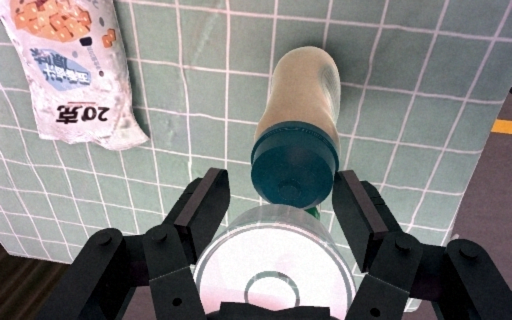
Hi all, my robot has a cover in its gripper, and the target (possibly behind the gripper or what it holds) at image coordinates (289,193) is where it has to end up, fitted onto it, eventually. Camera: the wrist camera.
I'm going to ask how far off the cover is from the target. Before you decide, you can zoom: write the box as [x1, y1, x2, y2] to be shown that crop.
[190, 110, 400, 320]
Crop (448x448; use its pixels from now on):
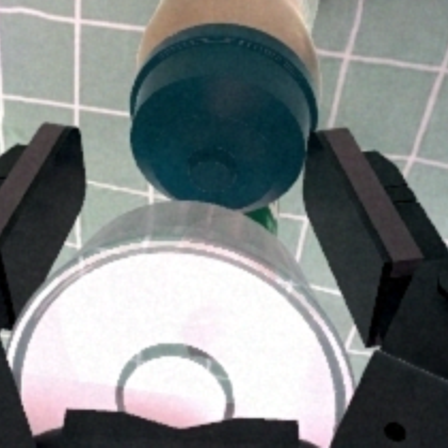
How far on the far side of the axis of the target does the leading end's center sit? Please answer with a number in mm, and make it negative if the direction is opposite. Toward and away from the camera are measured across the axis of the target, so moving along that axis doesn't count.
-1.6
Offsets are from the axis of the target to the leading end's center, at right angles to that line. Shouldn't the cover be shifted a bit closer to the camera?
No
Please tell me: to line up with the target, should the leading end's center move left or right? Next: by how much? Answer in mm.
Right, 0.4 mm
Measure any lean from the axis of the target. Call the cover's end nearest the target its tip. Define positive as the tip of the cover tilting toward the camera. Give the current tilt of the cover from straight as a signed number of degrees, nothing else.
-25
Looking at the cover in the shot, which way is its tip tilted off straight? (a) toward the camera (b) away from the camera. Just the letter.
b
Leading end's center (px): x=185, y=323
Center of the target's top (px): x=211, y=177
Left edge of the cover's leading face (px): x=60, y=299
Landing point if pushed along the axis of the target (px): x=210, y=172
